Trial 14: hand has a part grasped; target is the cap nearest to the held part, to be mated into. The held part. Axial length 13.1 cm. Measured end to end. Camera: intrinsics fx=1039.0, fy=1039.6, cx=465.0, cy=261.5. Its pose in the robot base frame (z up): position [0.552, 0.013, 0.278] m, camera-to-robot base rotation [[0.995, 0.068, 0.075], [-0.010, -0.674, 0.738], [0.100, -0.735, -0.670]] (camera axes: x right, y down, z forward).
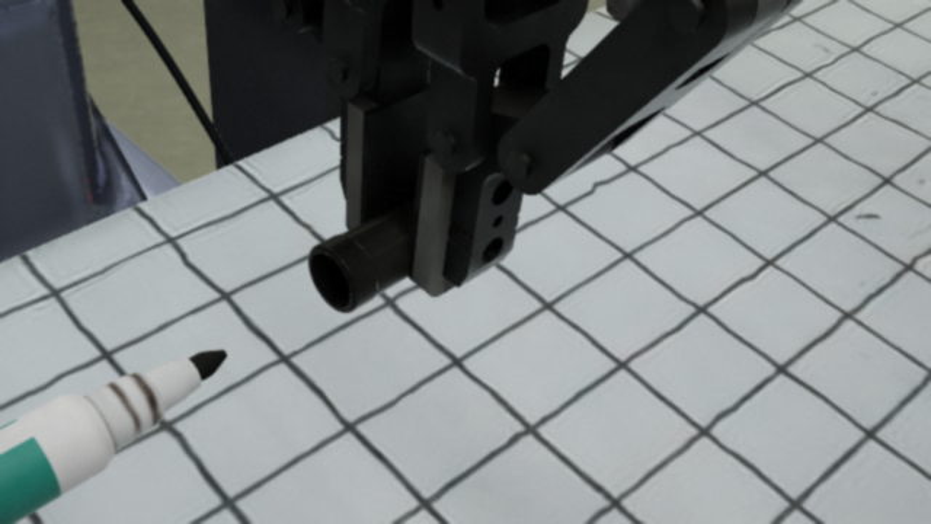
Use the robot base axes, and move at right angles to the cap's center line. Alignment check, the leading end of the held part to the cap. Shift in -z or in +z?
+z
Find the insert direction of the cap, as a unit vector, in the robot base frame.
[0.72, 0.70, -0.01]
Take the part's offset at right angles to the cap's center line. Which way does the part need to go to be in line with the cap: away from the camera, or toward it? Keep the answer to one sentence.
It needs to go toward the camera.
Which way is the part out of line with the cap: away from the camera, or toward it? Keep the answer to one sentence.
It is out of line away from the camera.
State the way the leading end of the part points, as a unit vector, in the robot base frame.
[0.71, 0.70, -0.01]
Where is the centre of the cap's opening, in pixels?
(330, 280)
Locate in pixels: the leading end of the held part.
(225, 353)
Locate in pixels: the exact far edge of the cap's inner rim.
(318, 287)
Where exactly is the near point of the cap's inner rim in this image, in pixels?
(343, 273)
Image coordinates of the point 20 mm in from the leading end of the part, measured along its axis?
(138, 401)
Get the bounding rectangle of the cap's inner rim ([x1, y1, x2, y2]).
[311, 253, 350, 307]
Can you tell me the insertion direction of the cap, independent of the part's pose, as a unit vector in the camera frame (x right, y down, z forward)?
[0.70, -0.41, 0.58]
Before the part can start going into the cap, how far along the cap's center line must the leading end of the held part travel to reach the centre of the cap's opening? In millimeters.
25.5 mm
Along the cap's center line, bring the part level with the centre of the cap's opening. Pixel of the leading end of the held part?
(323, 298)
